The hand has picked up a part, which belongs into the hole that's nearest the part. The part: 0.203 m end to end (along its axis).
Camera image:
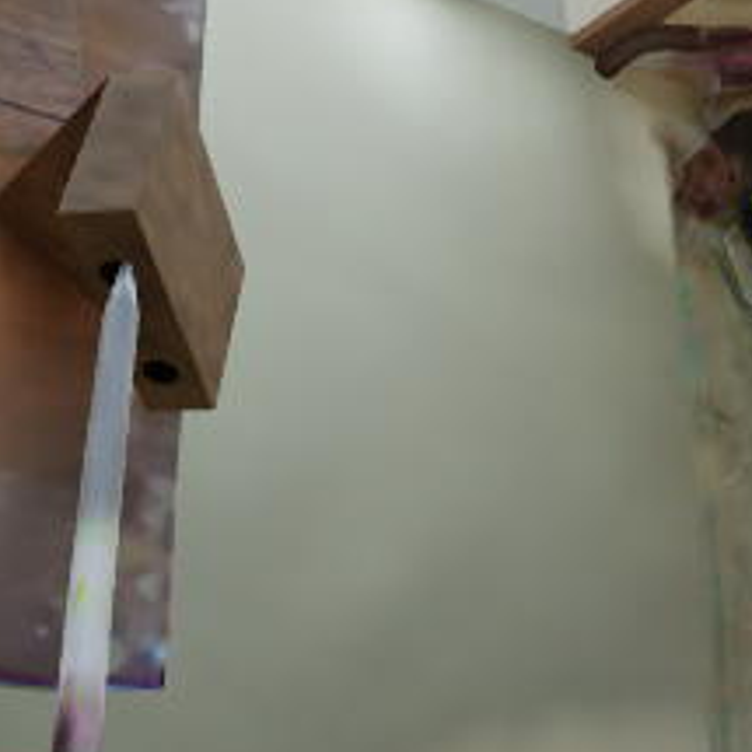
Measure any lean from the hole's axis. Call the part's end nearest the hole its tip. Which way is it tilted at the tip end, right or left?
left
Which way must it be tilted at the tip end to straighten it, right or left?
right
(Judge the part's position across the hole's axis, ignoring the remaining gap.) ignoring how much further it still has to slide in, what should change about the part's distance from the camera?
make it farther
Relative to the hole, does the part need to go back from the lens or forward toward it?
Back from the lens, 5.1 mm.
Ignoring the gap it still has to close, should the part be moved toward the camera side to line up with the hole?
No
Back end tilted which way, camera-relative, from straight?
Toward the camera.
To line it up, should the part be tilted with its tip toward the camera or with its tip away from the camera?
Tilt it 9.5° with its tip toward the camera.
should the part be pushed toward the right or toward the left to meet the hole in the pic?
toward the left
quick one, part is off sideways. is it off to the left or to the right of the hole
to the right
